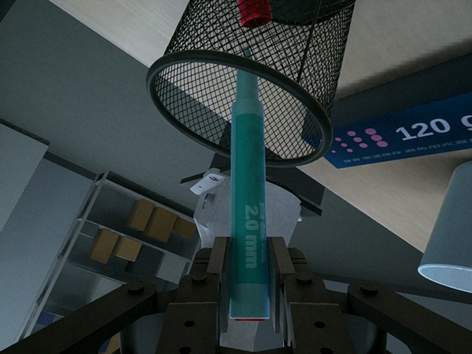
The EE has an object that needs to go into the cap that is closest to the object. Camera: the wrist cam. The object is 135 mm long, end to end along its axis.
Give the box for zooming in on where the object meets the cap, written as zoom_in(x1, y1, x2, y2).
zoom_in(210, 0, 340, 130)
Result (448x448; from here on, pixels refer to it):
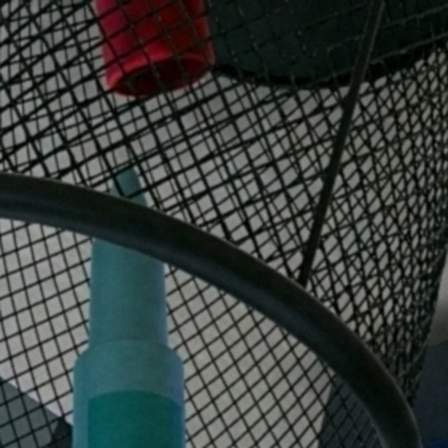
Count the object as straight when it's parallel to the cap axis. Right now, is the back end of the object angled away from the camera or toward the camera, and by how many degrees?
Toward the camera, 25 degrees
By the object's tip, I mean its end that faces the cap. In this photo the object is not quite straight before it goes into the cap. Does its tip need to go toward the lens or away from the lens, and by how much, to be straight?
Toward the lens, 25°
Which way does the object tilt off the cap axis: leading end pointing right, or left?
Right
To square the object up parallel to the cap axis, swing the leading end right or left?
Left
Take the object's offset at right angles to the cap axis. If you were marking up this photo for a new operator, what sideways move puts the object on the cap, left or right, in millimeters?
Right, 7.6 mm
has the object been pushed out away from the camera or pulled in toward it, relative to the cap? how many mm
pushed out away from the camera, 3.9 mm
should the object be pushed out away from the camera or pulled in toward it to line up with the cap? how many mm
pulled in toward the camera, 3.9 mm
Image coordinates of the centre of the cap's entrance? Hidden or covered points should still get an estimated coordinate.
[161, 77]
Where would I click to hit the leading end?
[126, 172]
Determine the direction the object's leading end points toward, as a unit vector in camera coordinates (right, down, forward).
[0.00, -0.93, 0.36]
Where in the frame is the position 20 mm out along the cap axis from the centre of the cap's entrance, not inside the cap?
[183, 209]
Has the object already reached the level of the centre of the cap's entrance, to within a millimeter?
No
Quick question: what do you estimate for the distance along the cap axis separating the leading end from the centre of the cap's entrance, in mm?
11.6
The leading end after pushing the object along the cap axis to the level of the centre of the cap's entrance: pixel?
[113, 97]
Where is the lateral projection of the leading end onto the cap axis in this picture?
[174, 154]
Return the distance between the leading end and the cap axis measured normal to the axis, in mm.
8.6
